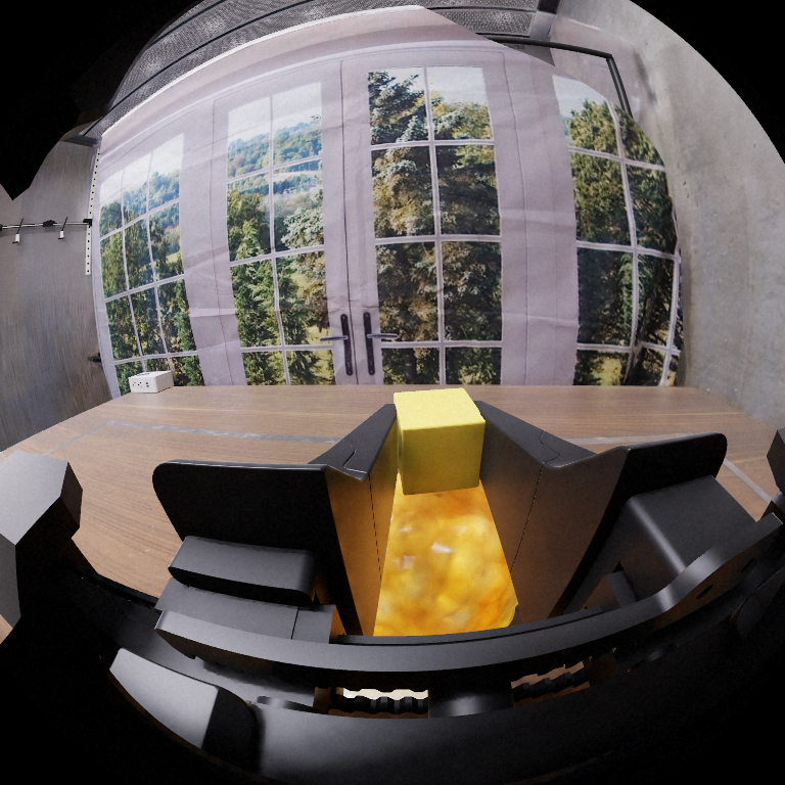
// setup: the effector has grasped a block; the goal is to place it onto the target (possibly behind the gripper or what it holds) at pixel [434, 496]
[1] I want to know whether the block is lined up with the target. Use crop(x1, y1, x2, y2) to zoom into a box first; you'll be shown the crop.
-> crop(360, 350, 540, 530)
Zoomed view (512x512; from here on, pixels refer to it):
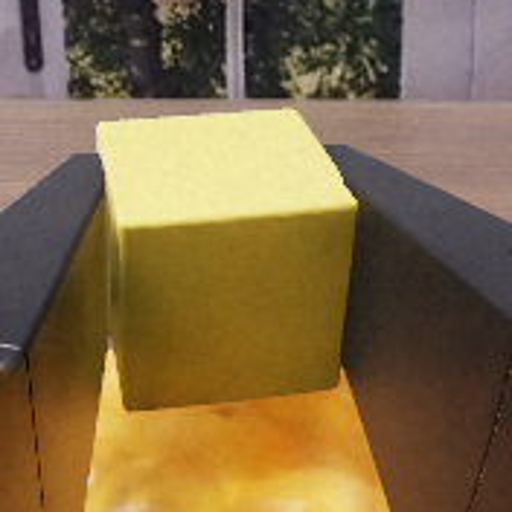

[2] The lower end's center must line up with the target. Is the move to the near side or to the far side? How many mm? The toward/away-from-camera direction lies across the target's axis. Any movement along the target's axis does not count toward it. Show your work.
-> Lower end at [213, 339], target at [212, 415]
Gap along the axis ≈ 9.4 mm
Pushed straight on, it lands at [213, 402]
Its miss has a component of 12.8 px to the far side
Scale that way ≈ 4.49 px/mm
Offset = 12.8 / 4.49 = 2.9 mm
So: Near side, 2.9 mm

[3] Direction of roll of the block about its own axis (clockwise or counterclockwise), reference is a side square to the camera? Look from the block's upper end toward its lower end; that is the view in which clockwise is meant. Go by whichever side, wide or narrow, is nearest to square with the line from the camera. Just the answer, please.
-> Counterclockwise

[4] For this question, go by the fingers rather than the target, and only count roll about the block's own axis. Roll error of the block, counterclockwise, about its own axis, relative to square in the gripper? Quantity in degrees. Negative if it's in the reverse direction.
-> 5

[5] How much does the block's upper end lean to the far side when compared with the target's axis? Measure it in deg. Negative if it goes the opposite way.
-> -7

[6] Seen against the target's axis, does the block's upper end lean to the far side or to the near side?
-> Near side

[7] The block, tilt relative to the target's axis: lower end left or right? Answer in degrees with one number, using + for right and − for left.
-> -1

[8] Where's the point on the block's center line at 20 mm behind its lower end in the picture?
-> [218, 195]

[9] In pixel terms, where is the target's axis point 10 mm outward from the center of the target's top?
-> [212, 346]

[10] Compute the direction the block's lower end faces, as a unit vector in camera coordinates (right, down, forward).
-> [0.04, 0.91, 0.40]

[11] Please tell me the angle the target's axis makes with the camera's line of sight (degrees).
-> 55°

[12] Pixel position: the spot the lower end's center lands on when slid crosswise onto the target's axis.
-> [212, 351]

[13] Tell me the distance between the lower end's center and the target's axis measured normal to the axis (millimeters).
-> 2.8 mm
